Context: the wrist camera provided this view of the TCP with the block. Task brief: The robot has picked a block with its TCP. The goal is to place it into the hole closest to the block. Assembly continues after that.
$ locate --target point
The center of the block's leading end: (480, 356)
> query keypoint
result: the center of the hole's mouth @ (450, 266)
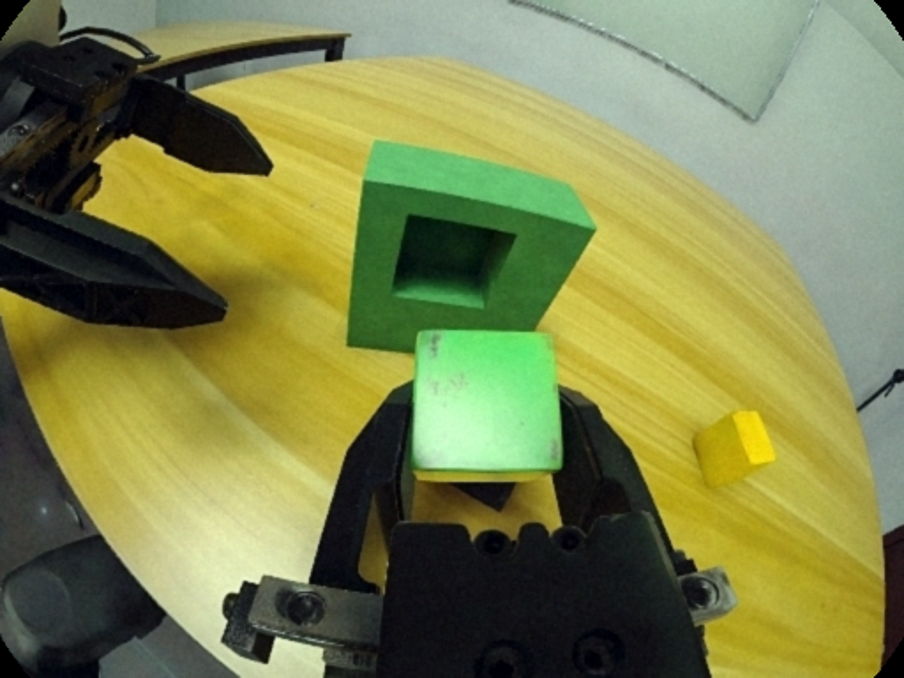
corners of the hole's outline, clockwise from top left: (407, 213), (518, 234), (483, 308), (390, 295)
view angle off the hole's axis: 40°
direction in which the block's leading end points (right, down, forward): [0.02, -0.90, 0.43]
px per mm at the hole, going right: 2.4
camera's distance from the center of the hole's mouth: 15.7 cm
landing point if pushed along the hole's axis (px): (466, 262)
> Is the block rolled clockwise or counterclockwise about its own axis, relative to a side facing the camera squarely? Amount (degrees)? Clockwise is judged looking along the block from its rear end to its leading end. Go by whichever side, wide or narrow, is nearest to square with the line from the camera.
6° clockwise
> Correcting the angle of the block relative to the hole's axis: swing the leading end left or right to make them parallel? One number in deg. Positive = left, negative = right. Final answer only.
6
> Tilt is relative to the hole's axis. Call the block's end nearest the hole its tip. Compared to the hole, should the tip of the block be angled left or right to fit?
Left.
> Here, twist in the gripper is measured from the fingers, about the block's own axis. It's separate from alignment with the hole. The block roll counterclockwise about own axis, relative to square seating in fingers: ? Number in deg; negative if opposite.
-1
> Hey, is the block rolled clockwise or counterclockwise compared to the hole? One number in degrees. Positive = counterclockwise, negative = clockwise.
14
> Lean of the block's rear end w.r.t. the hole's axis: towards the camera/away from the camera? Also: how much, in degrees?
12° away
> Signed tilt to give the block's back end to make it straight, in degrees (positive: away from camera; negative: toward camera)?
-12°
